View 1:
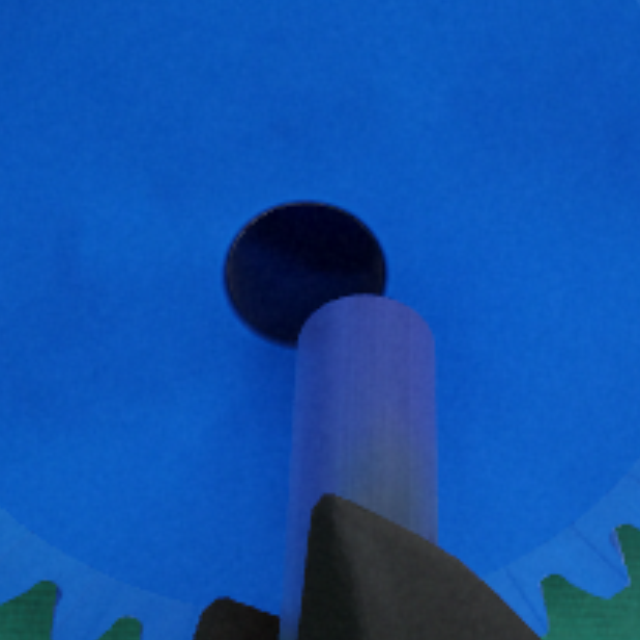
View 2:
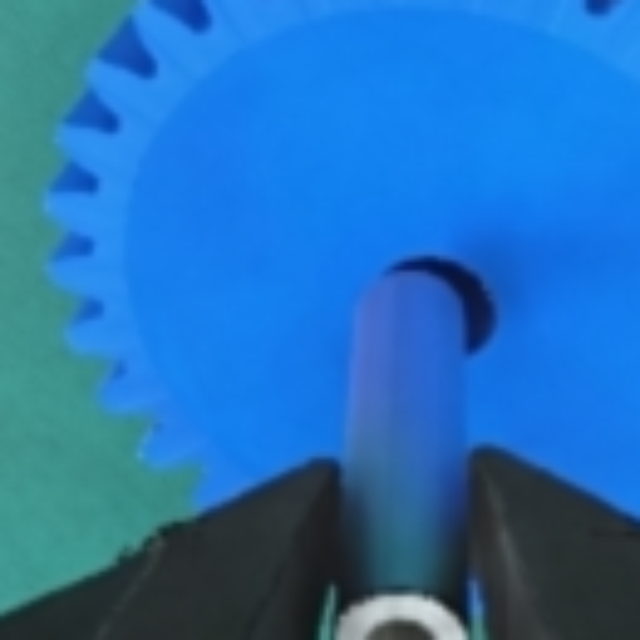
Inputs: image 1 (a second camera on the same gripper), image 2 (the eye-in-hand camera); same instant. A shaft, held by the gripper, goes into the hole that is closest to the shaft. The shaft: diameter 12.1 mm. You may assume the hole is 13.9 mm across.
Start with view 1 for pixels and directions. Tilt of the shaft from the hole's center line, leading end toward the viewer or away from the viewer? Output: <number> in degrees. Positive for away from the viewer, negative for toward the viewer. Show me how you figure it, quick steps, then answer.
If it were straight, the shaft would be seen about 29° from end-on
It's seen about 40° from end-on
Its tail end leans 40 - 29 = 11° away from the viewer, so its leading end points toward the viewer
=> -11

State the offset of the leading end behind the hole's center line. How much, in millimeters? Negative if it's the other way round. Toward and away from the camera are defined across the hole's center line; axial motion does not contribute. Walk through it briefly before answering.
View 1: leading end at [366, 346], hole at [305, 276]
View 2: leading end at [409, 315], hole at [433, 310]
Let g be the gap along the axis, d the offset away from view 1's camera, and s the offset to the right in view 1
s ≈ 4.9 mm
In view 1 it looks 6.3 mm out along the axis: 0.46 g + 0.89 d - 0.03 s = 6.3
In view 2 it looks 1.4 mm out along the axis: 0.58 g - 0.64 d - 0.5 s = 1.4
Solving: g = 9.3 mm, d = 2.4 mm
=> 2.4

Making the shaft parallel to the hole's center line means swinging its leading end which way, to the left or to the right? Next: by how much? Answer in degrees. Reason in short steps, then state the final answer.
Leading end at [366, 346]
10 mm back along its center line: [364, 422]
If it were straight, that would be at [372, 404]
The difference has a component of 9.0 px to the left
At about 11.91 px/mm, that's 9.0 / 11.91 = 0.8 mm
Its tail end leans asin(0.8 / 10) = 5° that way, so its leading end points to the right
=> left, 5°

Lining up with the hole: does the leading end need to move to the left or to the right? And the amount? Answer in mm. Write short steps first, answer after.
Leading end at [366, 346], hole at [305, 276]
Gap along the axis ≈ 9.3 mm
Pushed straight in, it lands at [361, 296]
Its miss has a component of 54.0 px to the right
Scale that way ≈ 10.94 px/mm
Offset = 54.0 / 10.94 = 4.9 mm
=> left, 4.9 mm
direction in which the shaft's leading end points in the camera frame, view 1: [-0.01, -0.69, 0.72]
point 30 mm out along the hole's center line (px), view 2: [377, 470]
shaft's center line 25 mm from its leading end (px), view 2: [406, 448]
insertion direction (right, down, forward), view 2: [0.25, -0.56, 0.79]
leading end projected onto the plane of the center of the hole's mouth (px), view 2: [426, 270]
